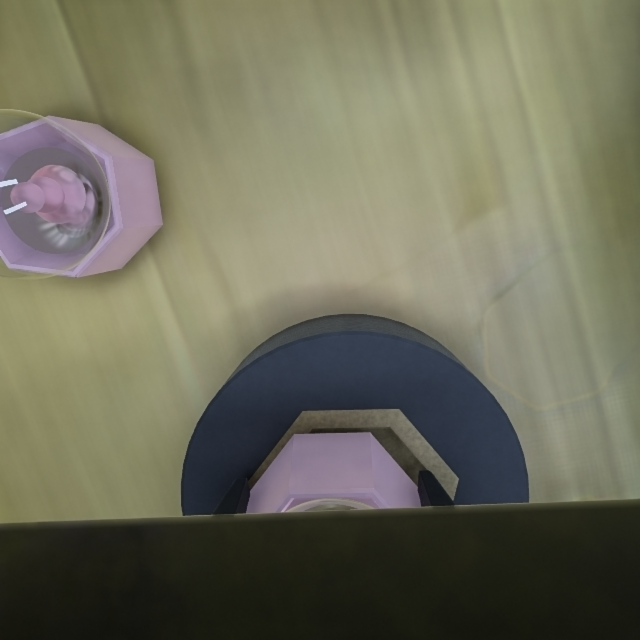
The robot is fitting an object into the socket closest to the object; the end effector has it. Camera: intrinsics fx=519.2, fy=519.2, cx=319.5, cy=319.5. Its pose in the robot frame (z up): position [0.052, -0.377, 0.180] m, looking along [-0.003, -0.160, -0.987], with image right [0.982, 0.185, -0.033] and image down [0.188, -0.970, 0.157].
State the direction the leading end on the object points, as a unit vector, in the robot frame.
[-0.01, -0.02, -1.00]
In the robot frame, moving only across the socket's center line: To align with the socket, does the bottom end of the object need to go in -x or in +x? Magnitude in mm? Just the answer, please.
+x, 5 mm
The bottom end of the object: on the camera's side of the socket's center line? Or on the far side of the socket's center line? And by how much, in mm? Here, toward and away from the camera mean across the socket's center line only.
0 mm
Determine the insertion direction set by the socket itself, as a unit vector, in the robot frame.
[0.00, 0.00, -1.00]
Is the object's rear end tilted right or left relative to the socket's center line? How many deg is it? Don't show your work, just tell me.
right, 0.7 degrees
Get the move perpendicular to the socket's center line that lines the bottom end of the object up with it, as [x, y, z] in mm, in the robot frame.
[5.4, 1.5, 0.0]
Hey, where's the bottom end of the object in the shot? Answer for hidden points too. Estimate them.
[334, 505]
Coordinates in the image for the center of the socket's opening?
[353, 502]
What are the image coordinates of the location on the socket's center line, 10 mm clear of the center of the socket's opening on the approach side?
[354, 520]
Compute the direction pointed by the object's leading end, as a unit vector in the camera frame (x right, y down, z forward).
[0.02, -0.14, 0.99]
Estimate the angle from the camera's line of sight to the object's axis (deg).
27.6 degrees
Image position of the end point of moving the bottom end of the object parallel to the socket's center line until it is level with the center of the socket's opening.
[334, 504]
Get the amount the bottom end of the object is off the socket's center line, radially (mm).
6 mm
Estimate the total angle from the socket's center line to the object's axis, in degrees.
1.3 degrees
